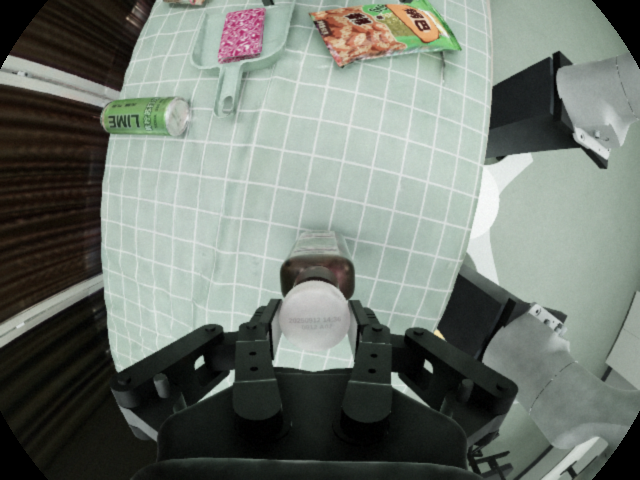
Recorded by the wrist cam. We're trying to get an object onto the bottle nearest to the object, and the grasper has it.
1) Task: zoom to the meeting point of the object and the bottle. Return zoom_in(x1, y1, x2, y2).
zoom_in(260, 250, 370, 360)
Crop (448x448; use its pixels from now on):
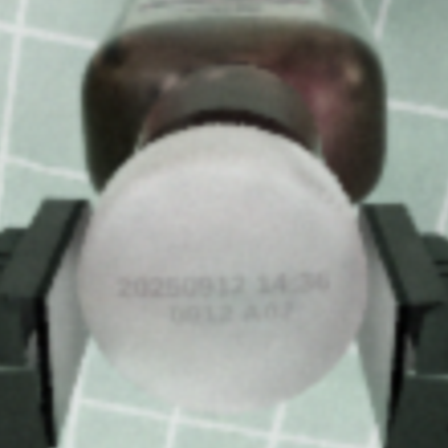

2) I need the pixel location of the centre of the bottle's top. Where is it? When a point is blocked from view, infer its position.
(225, 203)

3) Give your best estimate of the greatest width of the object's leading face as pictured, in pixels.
271 px

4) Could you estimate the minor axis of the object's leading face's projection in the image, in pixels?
246 px

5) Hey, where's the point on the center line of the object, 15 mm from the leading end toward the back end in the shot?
(222, 294)

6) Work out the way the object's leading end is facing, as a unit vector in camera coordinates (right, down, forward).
[-0.01, -0.11, 0.99]

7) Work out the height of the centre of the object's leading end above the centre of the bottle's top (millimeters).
17.4 mm

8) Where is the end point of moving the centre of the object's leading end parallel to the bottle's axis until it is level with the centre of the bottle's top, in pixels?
(228, 204)

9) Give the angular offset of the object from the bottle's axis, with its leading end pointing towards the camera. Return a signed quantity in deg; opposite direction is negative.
-5

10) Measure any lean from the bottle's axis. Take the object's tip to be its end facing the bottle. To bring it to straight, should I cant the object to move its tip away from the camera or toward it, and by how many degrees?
Tip toward the camera, 5°
